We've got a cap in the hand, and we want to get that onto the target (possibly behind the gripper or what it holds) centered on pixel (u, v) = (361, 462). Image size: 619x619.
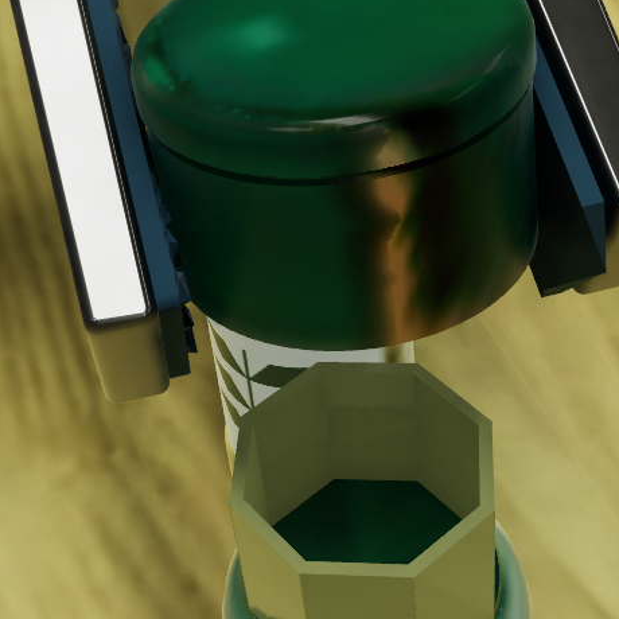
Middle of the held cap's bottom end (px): (353, 236)
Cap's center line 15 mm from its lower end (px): (336, 100)
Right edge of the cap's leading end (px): (535, 217)
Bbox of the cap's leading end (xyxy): [174, 140, 537, 355]
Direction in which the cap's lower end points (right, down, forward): [0.14, 0.85, 0.51]
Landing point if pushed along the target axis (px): (367, 417)
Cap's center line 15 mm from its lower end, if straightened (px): (343, 114)
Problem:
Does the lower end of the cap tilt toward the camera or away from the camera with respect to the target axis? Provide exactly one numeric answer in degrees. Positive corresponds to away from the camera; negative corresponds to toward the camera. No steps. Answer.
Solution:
-8.6
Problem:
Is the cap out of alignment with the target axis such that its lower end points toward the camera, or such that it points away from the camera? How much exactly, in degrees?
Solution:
Toward, 8.6°
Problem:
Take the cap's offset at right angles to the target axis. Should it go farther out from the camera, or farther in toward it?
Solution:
Farther in toward the camera, 5.8 mm.
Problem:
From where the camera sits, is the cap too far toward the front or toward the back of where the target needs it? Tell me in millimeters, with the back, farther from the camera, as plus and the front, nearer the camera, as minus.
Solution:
+5.8 mm
